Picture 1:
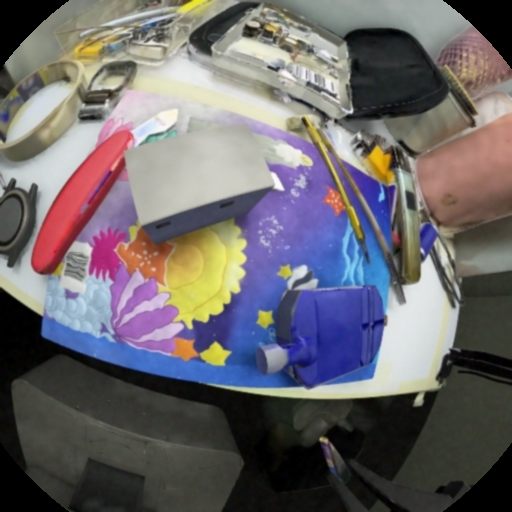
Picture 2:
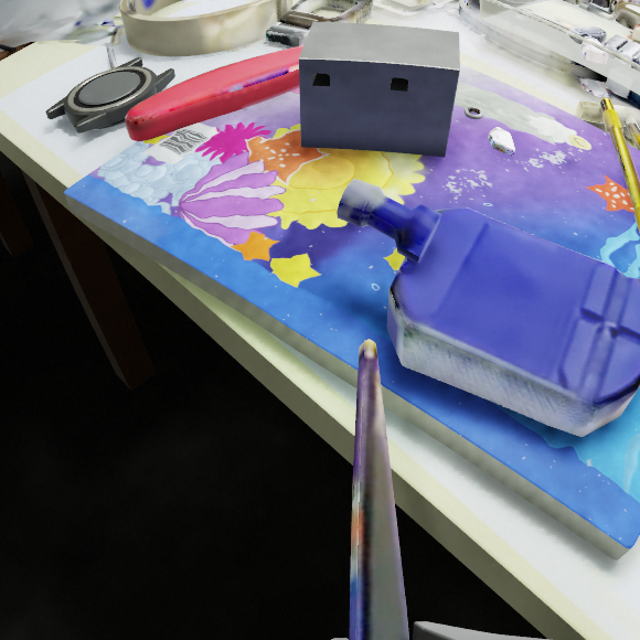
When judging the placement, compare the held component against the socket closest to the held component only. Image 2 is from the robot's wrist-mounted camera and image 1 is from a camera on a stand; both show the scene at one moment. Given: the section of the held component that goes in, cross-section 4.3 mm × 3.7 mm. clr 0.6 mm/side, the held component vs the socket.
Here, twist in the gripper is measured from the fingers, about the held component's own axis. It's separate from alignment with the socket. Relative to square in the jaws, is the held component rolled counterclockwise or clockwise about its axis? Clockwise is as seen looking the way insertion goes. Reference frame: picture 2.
Clockwise

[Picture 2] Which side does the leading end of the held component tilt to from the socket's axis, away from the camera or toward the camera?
Toward

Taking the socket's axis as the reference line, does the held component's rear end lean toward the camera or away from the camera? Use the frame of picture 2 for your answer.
Away

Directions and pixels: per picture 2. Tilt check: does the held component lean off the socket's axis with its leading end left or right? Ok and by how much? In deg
7 degrees left

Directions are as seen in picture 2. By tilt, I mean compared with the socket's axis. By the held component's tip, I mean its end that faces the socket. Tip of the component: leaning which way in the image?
Left

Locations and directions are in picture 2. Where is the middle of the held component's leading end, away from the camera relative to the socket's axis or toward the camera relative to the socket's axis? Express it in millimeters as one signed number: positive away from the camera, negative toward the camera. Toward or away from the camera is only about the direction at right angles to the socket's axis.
-6.8

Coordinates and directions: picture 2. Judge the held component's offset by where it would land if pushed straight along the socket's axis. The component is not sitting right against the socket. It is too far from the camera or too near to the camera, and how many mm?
Too near to the camera, by 6.8 mm.

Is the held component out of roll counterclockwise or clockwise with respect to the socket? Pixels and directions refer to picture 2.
Clockwise

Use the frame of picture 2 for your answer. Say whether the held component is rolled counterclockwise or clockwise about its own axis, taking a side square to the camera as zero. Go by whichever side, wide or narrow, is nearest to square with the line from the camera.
Clockwise
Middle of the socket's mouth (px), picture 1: (226, 204)
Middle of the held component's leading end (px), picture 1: (323, 438)
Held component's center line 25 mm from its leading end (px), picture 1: (331, 452)
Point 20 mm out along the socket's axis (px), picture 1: (246, 255)
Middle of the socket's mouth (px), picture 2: (399, 84)
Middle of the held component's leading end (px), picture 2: (368, 341)
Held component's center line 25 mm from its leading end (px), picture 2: (374, 467)
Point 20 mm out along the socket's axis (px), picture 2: (395, 116)
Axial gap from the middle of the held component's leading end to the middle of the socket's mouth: 111.1 mm
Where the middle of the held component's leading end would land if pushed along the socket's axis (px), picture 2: (399, 66)
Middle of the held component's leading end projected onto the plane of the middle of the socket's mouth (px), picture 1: (229, 198)

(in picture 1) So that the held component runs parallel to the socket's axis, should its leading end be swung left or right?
Right

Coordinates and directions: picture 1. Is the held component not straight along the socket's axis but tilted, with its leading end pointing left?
Yes
